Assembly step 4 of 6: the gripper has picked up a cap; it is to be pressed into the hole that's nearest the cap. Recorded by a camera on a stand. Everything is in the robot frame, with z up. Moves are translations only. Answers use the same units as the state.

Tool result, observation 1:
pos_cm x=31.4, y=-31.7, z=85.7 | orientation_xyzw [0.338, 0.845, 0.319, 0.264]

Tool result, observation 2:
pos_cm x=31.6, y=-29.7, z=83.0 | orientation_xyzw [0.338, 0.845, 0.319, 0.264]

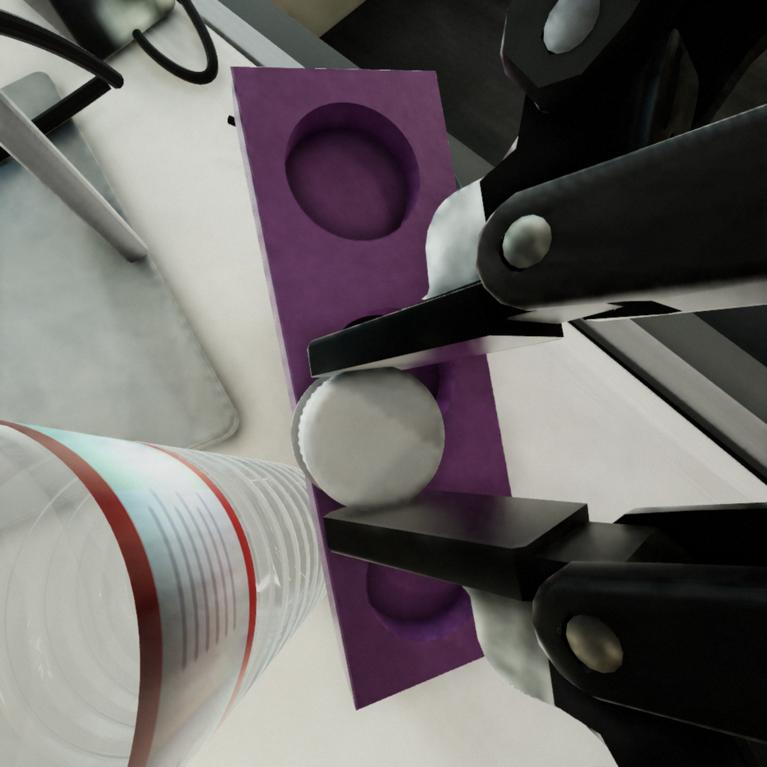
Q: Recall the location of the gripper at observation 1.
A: x=31.4, y=-31.7, z=85.7
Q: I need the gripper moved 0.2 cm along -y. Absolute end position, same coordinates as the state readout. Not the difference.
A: x=31.6, y=-29.9, z=83.0
